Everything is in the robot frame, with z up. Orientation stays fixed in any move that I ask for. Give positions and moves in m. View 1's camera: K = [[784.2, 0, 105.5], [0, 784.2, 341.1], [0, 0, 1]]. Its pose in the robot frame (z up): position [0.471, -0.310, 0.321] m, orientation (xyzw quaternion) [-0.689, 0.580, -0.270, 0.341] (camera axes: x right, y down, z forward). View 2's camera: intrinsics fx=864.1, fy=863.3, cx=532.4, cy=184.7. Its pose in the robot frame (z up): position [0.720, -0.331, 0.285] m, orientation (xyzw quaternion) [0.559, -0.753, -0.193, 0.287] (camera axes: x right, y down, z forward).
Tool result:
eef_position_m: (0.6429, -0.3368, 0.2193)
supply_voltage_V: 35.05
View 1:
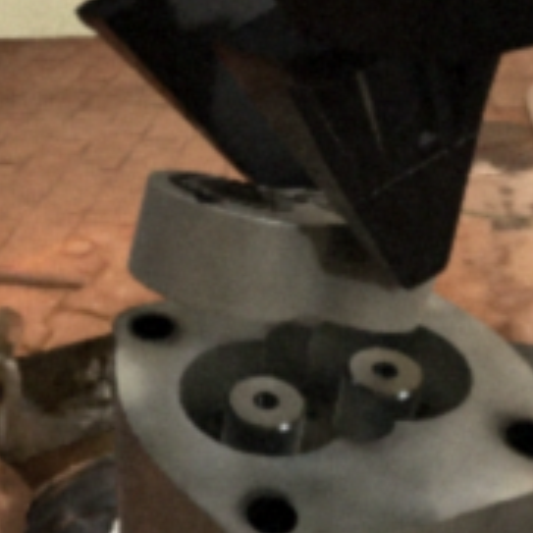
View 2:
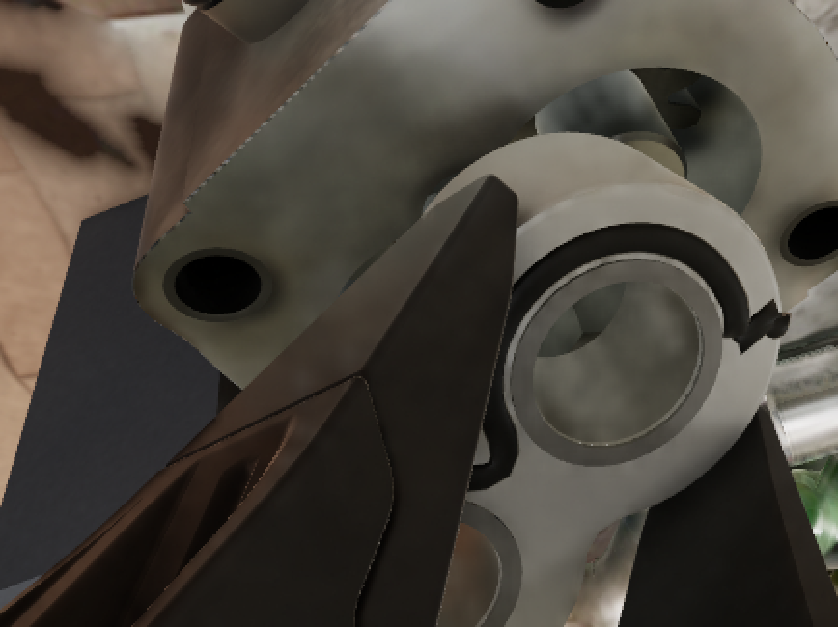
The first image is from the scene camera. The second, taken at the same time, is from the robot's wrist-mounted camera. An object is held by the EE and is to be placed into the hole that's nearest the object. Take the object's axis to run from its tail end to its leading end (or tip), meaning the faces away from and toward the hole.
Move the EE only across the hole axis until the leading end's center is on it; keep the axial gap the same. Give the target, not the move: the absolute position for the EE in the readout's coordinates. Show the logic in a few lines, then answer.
Now at (0.6429, -0.3368, 0.2193)
Move by (-0.0042, -0.0146, 0.0000)
x: 0.6429 - 0.0042 = 0.6387
y: -0.3368 - 0.0146 = -0.3514
z: 0.2193 + 0.0000 = 0.2193
Answer: (0.6387, -0.3514, 0.2193)
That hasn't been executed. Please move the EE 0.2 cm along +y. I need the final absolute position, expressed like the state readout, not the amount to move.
(0.6429, -0.3348, 0.2193)
